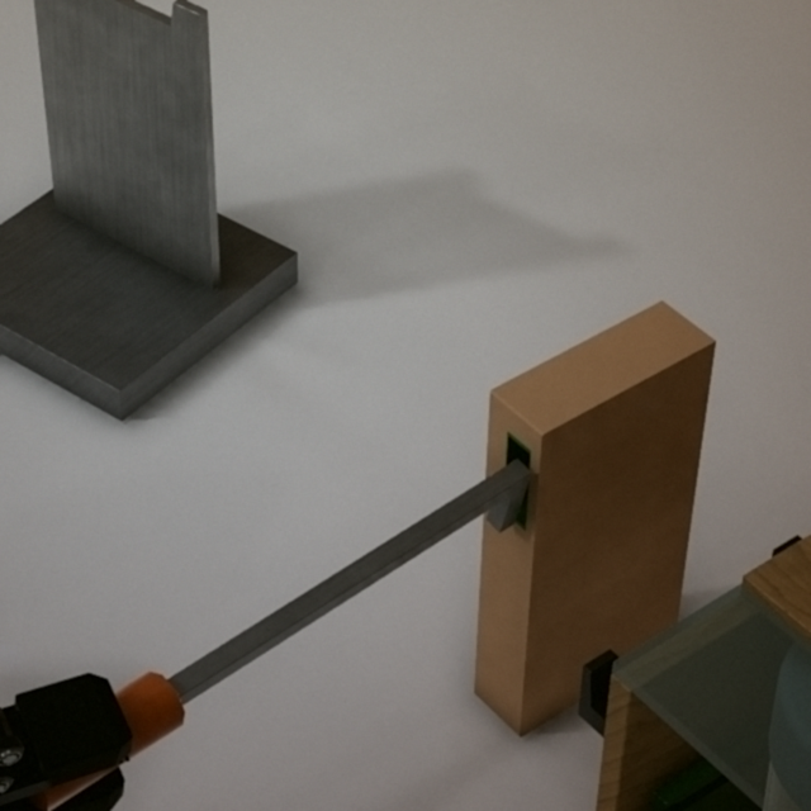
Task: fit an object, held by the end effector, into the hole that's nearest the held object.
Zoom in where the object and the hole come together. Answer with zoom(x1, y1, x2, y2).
zoom(250, 350, 600, 700)
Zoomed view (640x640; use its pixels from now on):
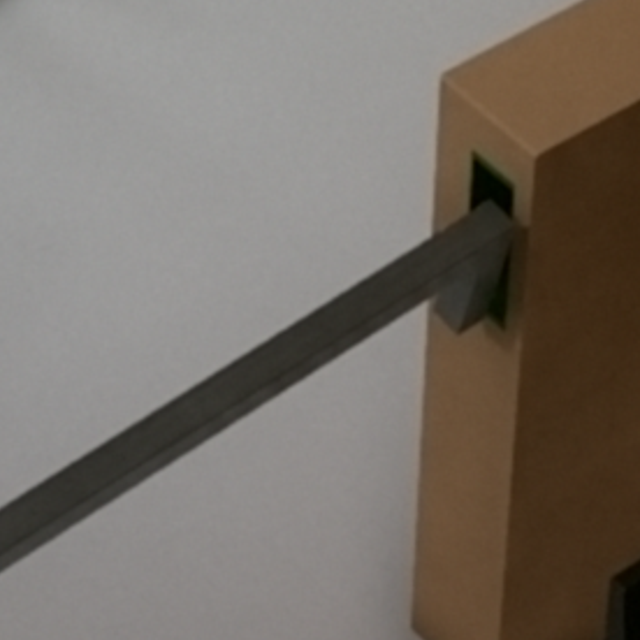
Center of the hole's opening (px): (488, 241)
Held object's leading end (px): (488, 259)
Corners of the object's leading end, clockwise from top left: (491, 197), (518, 225), (486, 318), (460, 291)
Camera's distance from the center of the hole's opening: 53.8 cm
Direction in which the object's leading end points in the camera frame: [0.75, -0.45, 0.49]
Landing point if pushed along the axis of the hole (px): (498, 253)
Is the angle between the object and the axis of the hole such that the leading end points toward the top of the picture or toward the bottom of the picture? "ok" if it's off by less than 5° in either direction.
ok
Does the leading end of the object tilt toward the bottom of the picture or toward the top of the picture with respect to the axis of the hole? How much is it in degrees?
3.2° up
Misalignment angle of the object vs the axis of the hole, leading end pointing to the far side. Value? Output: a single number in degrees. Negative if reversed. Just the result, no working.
1.3
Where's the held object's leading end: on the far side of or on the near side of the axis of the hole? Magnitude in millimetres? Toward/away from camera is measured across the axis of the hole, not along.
0.6 mm to the near side
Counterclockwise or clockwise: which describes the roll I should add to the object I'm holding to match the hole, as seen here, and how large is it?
Counterclockwise, 13.1°.
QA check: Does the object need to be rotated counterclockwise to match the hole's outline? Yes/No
Yes
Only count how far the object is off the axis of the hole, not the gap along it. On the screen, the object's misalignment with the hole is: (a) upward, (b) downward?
(b) downward
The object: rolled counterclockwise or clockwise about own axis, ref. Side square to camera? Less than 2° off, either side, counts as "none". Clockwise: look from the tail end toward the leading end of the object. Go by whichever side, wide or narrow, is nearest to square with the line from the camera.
Counterclockwise
